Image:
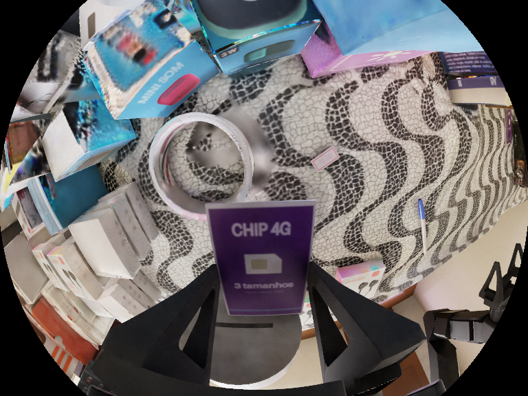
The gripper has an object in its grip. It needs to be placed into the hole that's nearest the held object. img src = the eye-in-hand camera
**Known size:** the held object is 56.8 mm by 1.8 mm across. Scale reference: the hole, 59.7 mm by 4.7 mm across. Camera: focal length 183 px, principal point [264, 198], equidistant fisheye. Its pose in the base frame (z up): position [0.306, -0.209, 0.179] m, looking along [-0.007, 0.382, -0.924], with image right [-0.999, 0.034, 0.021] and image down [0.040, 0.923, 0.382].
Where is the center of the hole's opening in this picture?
[237, 325]
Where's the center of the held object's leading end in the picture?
[265, 314]
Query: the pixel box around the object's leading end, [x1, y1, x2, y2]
[228, 311, 301, 315]
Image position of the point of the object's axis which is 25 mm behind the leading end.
[264, 294]
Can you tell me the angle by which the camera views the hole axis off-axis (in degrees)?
29
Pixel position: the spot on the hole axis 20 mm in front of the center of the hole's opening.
[233, 314]
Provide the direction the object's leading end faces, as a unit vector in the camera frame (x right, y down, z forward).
[0.03, 0.95, 0.31]
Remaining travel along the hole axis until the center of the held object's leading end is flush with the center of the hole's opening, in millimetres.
18 mm
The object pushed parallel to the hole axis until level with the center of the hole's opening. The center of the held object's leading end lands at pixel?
[265, 324]
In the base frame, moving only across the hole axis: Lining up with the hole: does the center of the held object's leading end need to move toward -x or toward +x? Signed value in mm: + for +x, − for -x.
24
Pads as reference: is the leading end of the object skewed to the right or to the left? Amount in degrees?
0°
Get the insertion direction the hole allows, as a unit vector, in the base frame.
[0.00, 1.00, 0.00]
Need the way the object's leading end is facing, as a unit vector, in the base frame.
[0.00, 1.00, 0.07]
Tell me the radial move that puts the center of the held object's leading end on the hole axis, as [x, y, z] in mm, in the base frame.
[23.9, 0.0, 0.5]
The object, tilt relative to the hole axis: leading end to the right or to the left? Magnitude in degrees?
1° left
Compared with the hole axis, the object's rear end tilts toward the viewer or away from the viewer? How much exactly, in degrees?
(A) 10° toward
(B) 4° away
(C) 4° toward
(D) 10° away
B
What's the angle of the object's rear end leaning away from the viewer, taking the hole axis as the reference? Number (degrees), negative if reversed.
4
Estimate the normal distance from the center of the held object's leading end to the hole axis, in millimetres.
24
